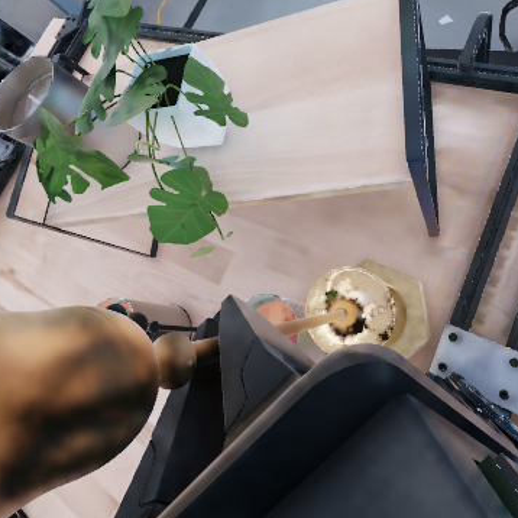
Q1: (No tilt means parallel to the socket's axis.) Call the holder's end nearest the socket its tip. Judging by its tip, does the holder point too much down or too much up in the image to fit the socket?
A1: up
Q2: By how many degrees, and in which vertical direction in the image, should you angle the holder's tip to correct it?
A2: 8.2° down
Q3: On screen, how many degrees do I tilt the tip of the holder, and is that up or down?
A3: 8.2°, down
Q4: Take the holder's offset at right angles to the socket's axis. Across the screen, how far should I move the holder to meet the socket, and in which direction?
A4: 3 mm to the left
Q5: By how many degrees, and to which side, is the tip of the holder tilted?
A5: 5.3° to the left
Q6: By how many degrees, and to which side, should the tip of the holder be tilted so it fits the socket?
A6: 5.3° to the right
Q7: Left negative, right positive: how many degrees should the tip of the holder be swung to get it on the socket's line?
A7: 5.3°
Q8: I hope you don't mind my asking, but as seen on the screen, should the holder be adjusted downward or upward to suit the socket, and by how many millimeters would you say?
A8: Upward, 6 mm
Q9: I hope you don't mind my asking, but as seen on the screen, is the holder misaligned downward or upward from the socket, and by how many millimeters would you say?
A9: Downward, 6 mm
